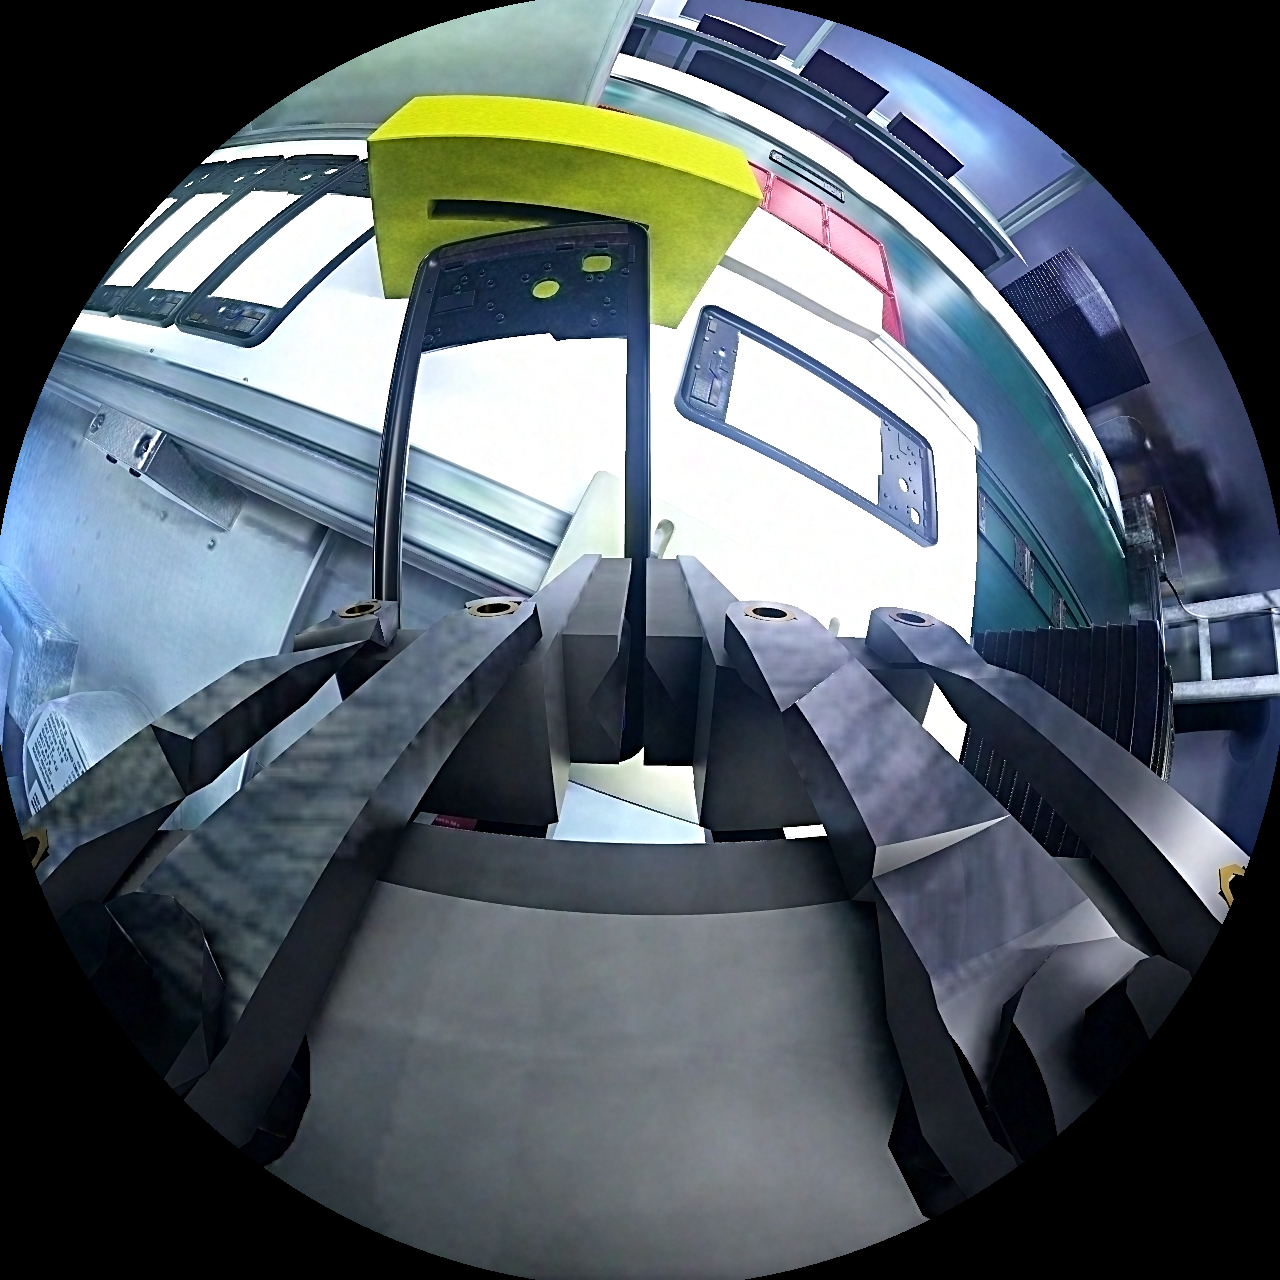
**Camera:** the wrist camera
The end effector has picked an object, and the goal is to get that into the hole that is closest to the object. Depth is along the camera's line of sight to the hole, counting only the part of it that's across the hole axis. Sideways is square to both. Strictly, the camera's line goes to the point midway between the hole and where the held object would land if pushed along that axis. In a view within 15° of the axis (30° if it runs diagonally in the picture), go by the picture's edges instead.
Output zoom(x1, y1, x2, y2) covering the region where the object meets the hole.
zoom(200, 110, 820, 730)
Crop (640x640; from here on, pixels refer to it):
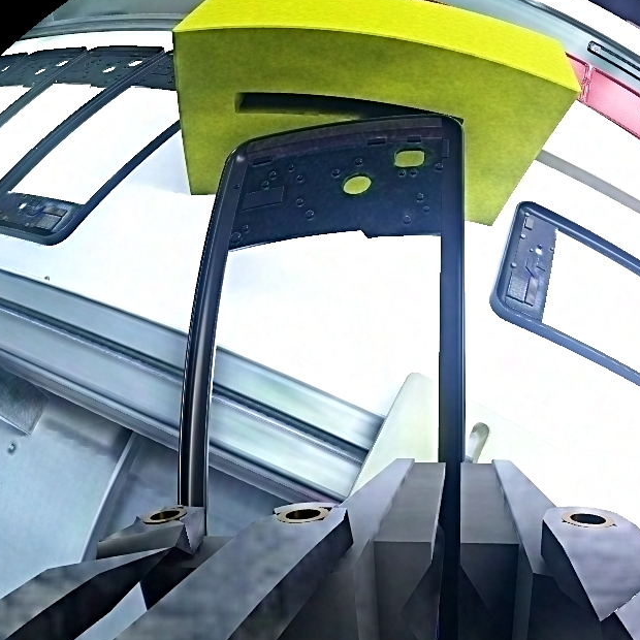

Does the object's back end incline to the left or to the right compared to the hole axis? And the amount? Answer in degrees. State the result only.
right, 3 degrees

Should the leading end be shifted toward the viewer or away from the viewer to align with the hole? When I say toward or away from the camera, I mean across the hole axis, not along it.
away

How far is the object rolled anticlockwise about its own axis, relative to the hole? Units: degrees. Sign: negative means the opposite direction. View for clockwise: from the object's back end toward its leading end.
+19

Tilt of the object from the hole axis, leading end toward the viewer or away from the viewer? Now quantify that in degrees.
toward, 10 degrees

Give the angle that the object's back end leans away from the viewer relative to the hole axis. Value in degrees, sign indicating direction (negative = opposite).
+10
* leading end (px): (342, 126)
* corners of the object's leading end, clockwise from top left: (242, 140), (448, 112), (449, 125), (248, 150)
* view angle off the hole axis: 31 degrees
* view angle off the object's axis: 43 degrees
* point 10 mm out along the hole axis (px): (344, 121)
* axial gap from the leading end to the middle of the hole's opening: 17 mm
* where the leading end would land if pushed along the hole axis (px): (348, 104)
